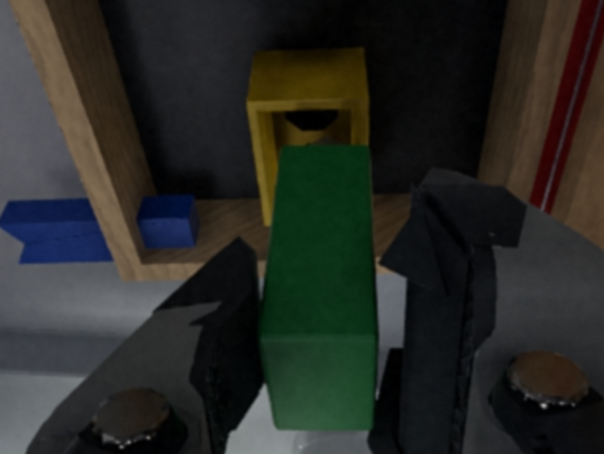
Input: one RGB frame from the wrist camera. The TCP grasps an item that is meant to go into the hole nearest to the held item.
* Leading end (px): (327, 173)
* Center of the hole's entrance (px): (312, 168)
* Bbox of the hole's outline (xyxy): [258, 108, 358, 219]
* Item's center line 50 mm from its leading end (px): (321, 356)
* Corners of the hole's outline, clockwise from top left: (258, 111), (358, 108), (358, 217), (272, 219)

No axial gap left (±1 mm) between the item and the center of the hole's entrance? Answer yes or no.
No
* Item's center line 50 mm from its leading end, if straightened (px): (329, 355)

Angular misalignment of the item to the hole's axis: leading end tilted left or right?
Right

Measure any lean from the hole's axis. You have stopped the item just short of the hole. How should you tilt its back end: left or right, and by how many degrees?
Right, 2°

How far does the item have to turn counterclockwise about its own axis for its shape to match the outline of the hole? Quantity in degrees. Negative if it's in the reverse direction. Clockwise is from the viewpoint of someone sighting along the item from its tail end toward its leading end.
0

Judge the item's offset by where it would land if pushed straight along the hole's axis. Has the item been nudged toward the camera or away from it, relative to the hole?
Toward it

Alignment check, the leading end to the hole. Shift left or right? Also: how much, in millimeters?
Left, 3.6 mm

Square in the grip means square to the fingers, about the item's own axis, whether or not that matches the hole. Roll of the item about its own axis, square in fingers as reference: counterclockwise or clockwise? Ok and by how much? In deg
0 degrees
